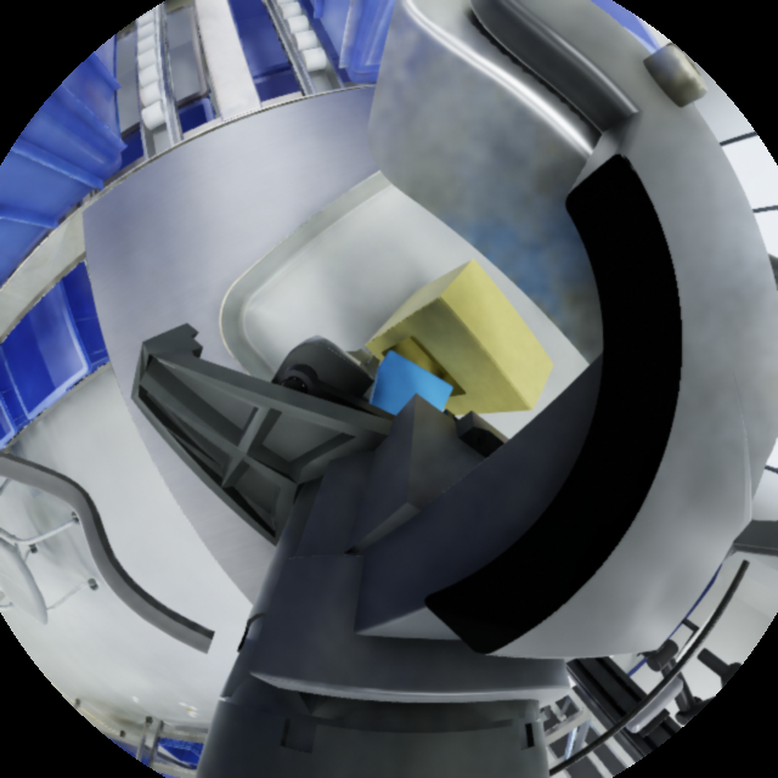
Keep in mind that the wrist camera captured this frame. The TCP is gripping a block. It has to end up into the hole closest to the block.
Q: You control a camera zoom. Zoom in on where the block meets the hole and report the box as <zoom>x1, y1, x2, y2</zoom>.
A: <zoom>330, 250, 500, 420</zoom>
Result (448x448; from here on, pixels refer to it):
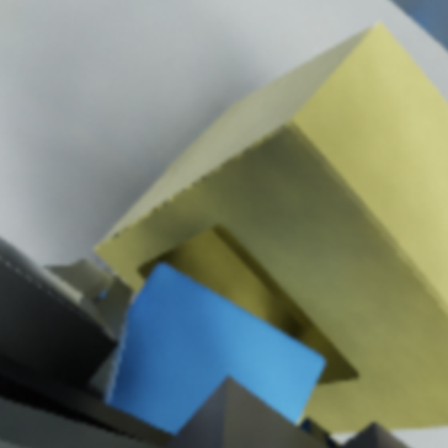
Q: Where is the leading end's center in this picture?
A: (221, 341)
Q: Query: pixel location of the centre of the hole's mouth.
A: (241, 319)
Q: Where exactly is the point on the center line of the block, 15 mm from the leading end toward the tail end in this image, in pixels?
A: (189, 399)
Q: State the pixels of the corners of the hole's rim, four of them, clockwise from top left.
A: (133, 269), (221, 222), (363, 378), (256, 394)
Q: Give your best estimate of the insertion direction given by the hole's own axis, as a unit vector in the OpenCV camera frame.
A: [0.59, -0.72, 0.36]
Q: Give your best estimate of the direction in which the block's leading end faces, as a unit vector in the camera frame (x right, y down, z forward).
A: [0.47, -0.79, 0.39]
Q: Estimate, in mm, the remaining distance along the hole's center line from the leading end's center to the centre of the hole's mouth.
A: 6.8 mm
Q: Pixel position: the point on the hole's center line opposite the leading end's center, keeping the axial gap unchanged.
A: (223, 342)
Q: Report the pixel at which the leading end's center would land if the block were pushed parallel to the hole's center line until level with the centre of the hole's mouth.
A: (239, 318)
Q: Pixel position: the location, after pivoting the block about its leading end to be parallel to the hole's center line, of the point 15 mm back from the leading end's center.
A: (179, 394)
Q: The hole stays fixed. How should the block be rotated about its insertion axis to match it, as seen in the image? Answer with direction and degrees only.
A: clockwise 19 degrees
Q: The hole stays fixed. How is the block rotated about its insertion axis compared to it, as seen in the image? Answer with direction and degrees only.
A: counterclockwise 19 degrees
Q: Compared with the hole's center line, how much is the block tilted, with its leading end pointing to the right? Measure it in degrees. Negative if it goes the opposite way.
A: -8
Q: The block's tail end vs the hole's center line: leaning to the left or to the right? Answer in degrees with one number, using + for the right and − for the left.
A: 8
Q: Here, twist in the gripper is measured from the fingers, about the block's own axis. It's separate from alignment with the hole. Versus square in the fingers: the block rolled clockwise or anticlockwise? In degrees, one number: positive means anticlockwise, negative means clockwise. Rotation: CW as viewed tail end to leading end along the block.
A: 13
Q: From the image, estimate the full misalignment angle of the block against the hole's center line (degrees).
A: 8
